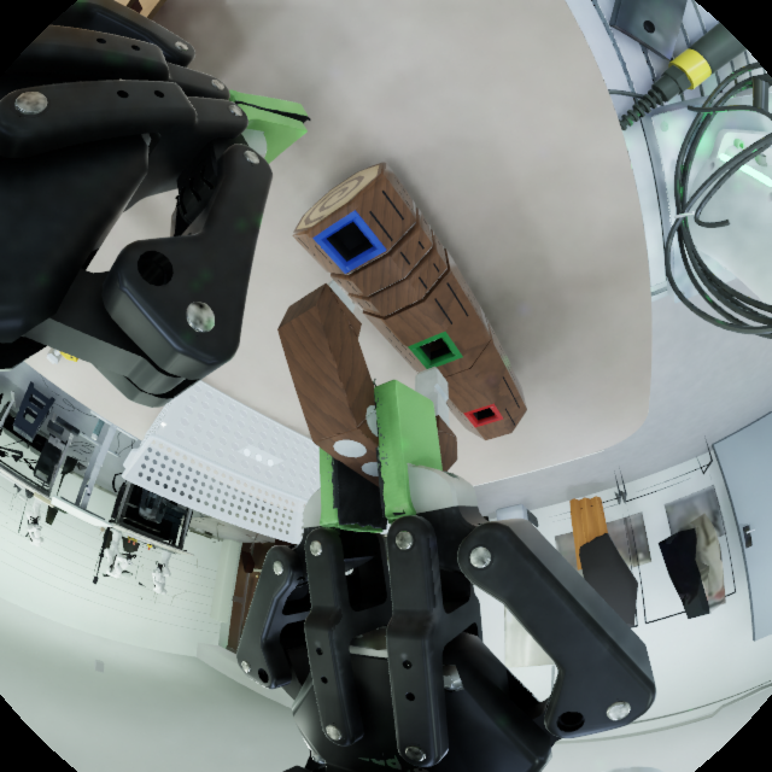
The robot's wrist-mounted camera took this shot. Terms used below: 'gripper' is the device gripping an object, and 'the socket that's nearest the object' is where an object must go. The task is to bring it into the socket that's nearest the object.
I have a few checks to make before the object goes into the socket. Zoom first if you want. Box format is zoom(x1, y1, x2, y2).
zoom(350, 320, 480, 450)
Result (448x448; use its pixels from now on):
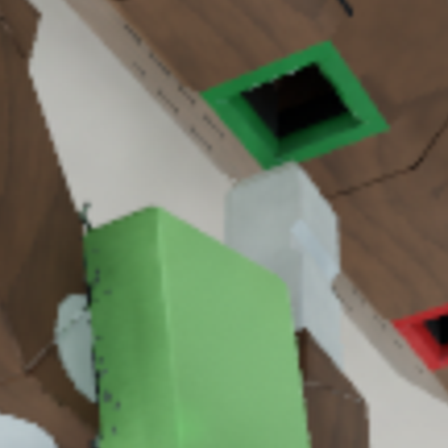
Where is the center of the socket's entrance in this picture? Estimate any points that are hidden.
[296, 110]
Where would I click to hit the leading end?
[281, 188]
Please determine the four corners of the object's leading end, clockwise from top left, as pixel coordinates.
[233, 178], [295, 154], [327, 198], [267, 220]
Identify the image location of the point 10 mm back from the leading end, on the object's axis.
[281, 240]
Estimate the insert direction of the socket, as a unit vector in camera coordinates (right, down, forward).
[0.04, -0.79, 0.61]
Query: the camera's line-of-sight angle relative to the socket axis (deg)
46.7°
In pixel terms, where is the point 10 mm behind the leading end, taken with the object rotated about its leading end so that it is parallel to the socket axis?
[284, 243]
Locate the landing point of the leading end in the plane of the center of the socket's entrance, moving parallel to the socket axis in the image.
[278, 134]
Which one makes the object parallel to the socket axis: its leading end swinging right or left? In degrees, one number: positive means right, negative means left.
-1.8
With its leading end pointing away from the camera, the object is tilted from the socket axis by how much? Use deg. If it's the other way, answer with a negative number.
4.9
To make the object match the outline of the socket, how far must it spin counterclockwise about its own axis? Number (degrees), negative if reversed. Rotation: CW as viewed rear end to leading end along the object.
-0.3
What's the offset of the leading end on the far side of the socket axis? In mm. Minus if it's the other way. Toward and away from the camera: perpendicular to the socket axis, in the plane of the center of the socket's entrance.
4.9
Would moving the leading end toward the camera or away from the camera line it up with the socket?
Toward
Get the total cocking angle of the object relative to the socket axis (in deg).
5.2°
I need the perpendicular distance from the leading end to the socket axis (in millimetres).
5.7 mm
